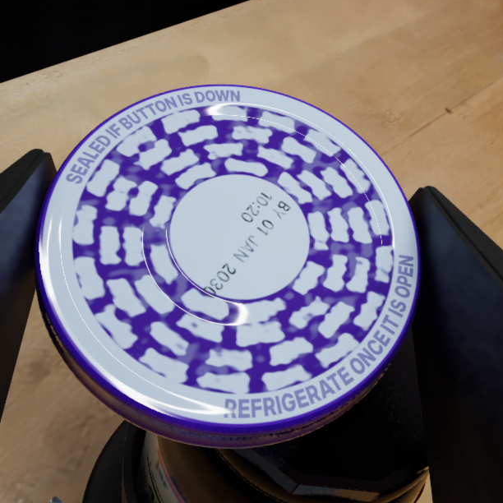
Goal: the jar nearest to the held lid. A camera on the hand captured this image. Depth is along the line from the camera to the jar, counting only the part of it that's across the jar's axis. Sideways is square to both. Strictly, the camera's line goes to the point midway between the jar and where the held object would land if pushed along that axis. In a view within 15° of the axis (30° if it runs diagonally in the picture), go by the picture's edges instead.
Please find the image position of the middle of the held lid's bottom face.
(236, 251)
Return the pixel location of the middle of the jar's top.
(339, 342)
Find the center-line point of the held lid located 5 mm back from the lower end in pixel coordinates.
(239, 239)
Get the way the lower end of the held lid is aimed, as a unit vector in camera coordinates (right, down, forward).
[-0.22, 0.52, 0.83]
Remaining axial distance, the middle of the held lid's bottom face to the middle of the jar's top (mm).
24 mm
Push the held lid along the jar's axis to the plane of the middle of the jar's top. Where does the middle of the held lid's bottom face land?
(215, 316)
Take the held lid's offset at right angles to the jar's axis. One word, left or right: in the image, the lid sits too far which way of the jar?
left
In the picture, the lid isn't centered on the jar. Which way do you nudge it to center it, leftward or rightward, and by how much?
Rightward, 26 mm
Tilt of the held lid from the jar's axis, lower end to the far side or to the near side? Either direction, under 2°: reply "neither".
far side
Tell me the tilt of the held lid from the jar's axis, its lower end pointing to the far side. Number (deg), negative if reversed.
+8.8
